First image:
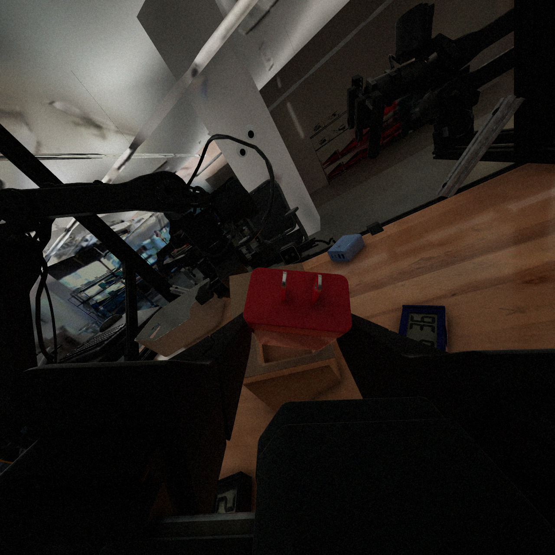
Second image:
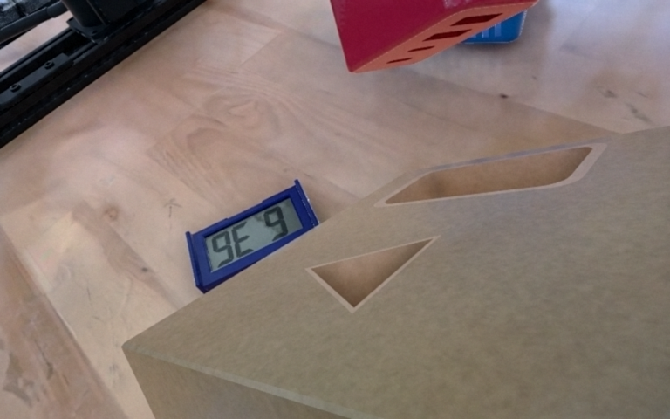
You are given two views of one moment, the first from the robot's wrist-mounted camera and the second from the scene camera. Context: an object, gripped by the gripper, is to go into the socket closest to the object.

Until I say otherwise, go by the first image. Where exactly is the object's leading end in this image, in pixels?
x=290, y=327
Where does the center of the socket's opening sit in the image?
x=285, y=340
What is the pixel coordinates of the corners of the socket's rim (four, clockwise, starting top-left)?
x=257, y=330, x=307, y=319, x=317, y=351, x=261, y=364
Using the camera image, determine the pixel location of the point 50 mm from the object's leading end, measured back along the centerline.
x=296, y=301
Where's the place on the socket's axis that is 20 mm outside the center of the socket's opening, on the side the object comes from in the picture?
x=285, y=333
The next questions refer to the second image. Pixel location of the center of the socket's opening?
x=481, y=176
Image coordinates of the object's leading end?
x=433, y=42
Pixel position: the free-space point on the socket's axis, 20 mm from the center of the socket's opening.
x=461, y=99
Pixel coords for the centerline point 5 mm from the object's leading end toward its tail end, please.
x=429, y=22
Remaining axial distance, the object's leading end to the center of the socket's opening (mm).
35 mm
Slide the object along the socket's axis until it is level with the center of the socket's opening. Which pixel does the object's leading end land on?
x=469, y=176
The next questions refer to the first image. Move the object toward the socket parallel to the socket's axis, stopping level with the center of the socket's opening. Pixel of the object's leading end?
x=290, y=341
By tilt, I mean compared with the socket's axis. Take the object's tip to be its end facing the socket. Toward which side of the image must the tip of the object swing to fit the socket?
Right
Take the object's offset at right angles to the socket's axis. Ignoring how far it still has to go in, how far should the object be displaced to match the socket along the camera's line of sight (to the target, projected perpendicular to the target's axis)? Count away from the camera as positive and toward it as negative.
+1 mm
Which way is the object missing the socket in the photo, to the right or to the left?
It's missing it to the right.
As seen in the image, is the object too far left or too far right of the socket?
Too far right
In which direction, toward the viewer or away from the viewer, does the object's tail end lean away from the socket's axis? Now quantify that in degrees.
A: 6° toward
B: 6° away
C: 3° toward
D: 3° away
A
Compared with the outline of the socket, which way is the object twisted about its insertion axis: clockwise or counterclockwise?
It's twisted clockwise.
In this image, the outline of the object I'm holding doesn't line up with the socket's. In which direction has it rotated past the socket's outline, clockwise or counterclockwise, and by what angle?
Clockwise, 17°.
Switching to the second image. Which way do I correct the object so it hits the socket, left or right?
right
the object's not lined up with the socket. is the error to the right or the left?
to the left
